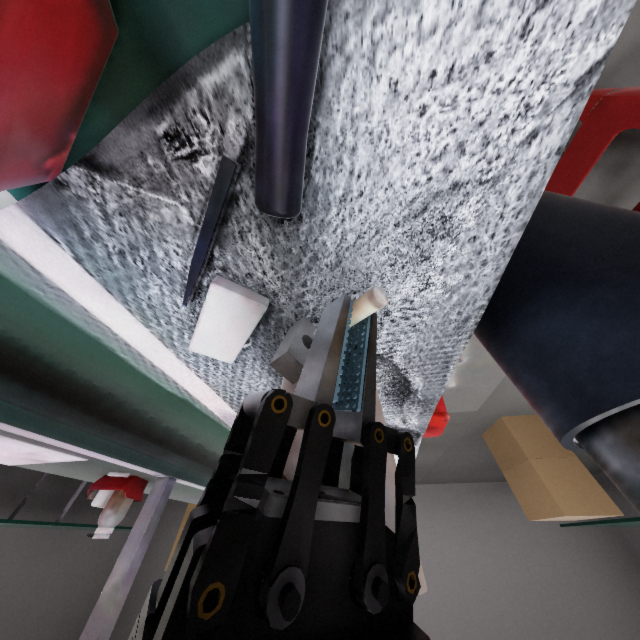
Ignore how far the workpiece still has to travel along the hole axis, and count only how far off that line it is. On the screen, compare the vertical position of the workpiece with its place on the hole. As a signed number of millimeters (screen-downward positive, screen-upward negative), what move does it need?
-1.5 mm

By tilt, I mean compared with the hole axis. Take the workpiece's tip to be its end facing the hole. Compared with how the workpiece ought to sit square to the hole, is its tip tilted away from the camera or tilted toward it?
Away from the camera

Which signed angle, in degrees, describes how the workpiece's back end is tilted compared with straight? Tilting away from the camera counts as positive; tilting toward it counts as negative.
-16°

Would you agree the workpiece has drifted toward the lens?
Yes

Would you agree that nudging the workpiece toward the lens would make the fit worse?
Yes

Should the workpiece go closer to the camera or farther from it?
Farther
